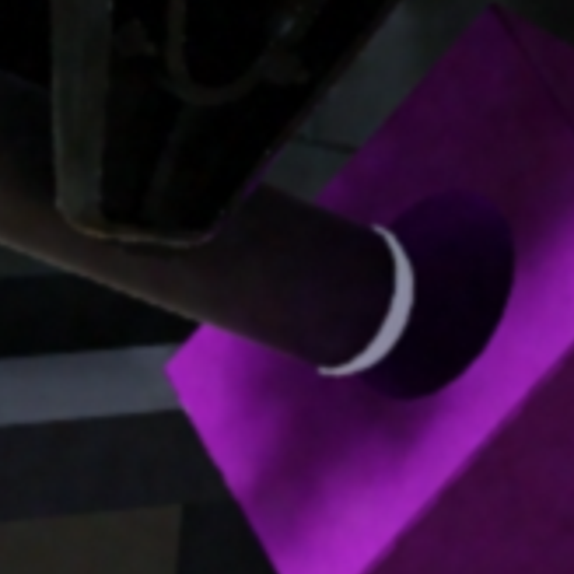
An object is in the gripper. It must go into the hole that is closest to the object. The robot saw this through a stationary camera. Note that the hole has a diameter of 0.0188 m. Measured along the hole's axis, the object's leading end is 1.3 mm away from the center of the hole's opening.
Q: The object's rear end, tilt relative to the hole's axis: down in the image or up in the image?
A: down
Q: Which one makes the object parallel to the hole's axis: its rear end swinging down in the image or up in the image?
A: up
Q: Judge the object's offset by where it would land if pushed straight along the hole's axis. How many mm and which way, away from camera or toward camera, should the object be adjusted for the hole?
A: 4 mm toward the camera.
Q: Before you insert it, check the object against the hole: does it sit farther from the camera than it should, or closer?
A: Farther
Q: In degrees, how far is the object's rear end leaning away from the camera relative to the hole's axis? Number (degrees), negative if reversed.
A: 1
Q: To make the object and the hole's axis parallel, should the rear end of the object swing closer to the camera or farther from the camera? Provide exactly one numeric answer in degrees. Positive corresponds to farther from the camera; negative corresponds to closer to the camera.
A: -1
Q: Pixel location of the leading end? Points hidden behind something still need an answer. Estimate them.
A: (373, 309)
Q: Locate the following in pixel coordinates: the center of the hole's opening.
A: (430, 294)
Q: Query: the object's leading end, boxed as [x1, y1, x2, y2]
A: [323, 241, 423, 377]
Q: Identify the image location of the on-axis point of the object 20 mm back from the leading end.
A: (200, 238)
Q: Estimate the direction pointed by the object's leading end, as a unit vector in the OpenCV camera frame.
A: [0.70, 0.28, 0.66]
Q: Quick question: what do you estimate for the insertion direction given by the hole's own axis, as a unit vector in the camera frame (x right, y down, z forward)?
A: [0.66, 0.33, 0.68]
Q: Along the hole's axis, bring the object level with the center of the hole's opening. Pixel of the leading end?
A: (383, 314)
